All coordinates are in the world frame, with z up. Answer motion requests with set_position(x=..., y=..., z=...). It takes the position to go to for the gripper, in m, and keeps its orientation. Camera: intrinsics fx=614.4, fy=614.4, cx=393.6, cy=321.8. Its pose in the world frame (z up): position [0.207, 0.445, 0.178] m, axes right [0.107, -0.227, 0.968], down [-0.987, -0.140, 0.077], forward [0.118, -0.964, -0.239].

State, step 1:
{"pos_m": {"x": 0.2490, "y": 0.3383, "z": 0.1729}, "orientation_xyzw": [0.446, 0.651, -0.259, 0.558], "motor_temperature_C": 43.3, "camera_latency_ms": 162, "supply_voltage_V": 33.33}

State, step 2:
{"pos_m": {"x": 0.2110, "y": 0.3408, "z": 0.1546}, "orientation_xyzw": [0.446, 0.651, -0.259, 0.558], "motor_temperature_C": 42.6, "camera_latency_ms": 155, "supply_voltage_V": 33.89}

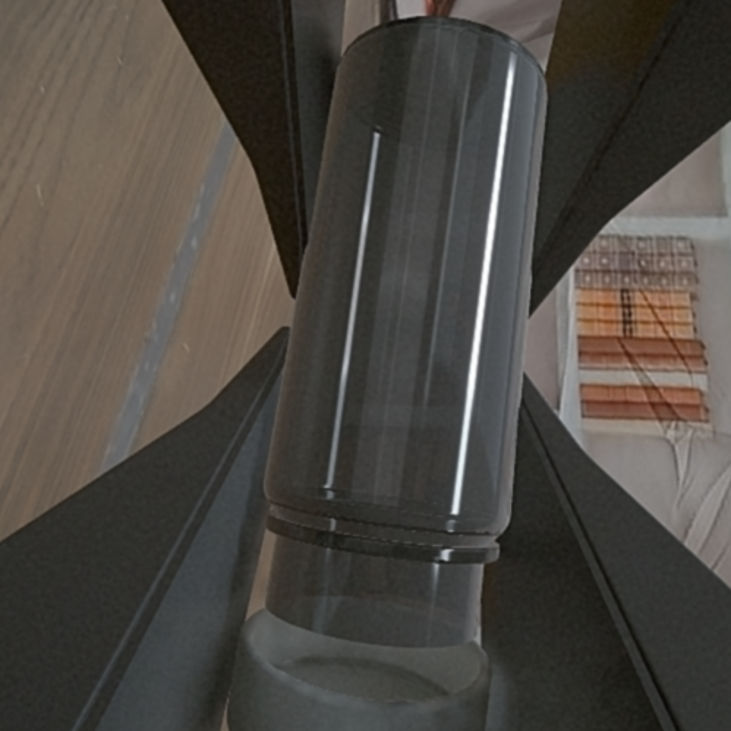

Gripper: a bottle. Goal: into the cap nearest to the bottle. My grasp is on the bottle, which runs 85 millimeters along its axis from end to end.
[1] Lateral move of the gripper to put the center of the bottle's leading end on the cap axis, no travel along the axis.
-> set_position(x=0.2110, y=0.3408, z=0.1545)
